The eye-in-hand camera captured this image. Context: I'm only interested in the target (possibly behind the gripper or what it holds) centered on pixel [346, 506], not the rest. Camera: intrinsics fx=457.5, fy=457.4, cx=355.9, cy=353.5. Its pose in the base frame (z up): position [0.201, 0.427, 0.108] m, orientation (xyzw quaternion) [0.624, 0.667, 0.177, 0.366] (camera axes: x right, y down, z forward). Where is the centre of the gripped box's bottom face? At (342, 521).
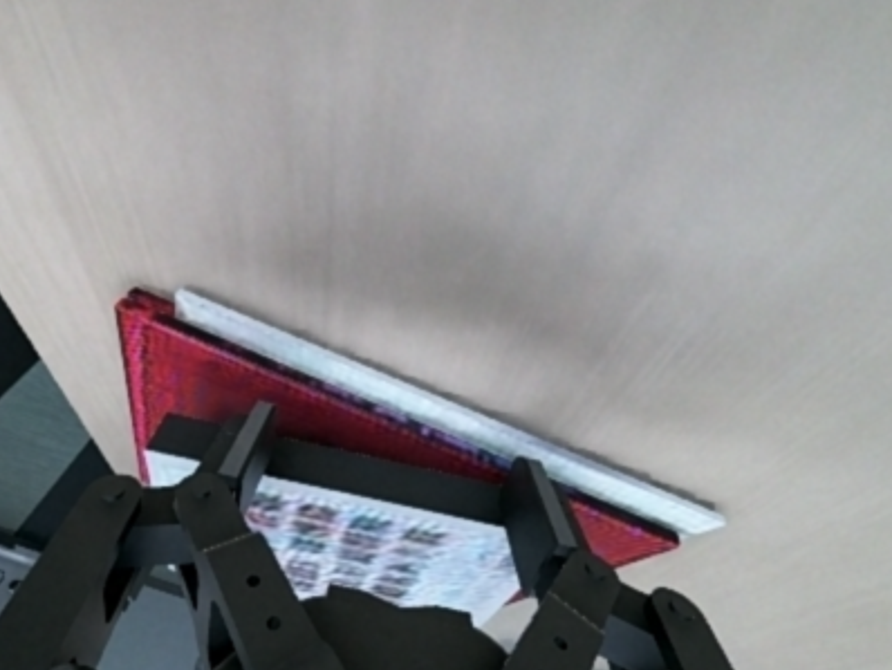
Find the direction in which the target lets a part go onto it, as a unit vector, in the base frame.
[0.00, 0.00, -1.00]
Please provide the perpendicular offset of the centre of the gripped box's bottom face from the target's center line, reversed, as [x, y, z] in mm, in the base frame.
[17.8, -4.1, 0.0]
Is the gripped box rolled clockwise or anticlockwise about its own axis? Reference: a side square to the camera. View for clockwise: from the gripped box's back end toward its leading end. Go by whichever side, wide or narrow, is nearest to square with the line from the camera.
Clockwise
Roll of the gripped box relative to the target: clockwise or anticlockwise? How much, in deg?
Anticlockwise, 9°
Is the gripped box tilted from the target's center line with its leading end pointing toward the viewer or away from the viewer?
Away
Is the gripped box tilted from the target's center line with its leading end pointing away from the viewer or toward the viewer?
Away
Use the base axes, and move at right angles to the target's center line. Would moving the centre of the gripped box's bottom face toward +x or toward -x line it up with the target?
+x
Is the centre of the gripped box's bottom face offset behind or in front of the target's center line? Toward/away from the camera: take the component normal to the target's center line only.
In front
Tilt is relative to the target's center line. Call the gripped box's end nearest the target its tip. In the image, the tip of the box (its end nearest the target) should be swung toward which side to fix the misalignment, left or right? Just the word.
right
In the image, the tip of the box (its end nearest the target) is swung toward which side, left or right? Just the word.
left
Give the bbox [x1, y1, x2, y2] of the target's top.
[111, 303, 684, 619]
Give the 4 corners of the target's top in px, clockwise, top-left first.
(111, 303), (684, 547), (477, 619), (138, 481)
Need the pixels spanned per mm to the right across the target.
2.1
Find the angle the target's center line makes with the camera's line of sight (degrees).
66°
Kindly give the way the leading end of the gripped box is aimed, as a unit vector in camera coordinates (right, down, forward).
[0.13, -0.65, 0.75]
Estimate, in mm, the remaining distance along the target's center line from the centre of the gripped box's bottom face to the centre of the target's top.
15 mm
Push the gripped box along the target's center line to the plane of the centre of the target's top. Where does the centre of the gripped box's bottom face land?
(352, 490)
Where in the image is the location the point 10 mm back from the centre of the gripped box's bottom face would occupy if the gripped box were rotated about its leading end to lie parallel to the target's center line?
(335, 543)
